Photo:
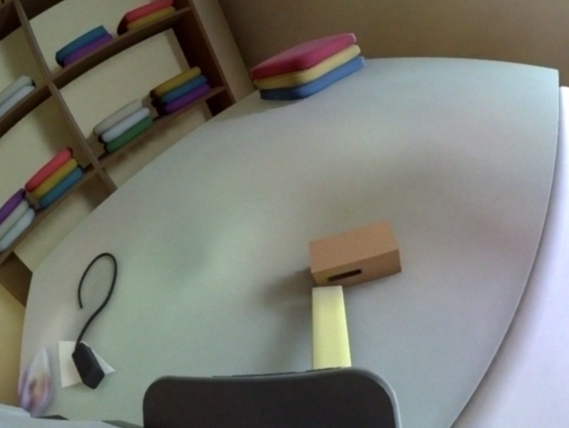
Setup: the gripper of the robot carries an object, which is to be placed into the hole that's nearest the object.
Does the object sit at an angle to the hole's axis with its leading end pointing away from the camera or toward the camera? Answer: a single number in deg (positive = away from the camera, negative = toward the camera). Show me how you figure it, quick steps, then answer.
Leading end at (326, 288)
50 mm back along its center line: (329, 332)
If it were straight, that would be at (332, 339)
The difference has a component of 5.9 px toward the camera
At about 0.57 px/mm, that's 5.9 / 0.57 = 10.4 mm
Its back end leans asin(10.4 / 50) = 12° that way, so its leading end points away from the camera
=> 12
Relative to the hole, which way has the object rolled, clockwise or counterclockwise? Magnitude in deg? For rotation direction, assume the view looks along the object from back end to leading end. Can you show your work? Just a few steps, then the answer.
Across its leading end, its midline runs from (311, 288) to (341, 286)
Matched to the hole, that would run from (312, 291) to (341, 284)
So it's rolled about 13° clockwise
=> clockwise, 13 deg
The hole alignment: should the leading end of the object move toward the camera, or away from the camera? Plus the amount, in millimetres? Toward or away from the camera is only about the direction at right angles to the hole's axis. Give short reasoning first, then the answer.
Leading end at (326, 288), hole at (344, 275)
Gap along the axis ≈ 3.9 mm
Pushed straight in, it lands at (326, 284)
Its miss has a component of 5.9 px away from the camera
Scale that way ≈ 0.69 px/mm
Offset = 5.9 / 0.69 = 8.6 mm
=> toward, 8.6 mm
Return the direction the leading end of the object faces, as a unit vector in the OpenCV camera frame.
[0.03, -0.44, 0.90]
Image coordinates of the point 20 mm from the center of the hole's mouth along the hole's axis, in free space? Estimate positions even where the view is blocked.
(347, 294)
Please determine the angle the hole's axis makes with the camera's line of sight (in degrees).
52 deg
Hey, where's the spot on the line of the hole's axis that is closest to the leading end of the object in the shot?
(345, 279)
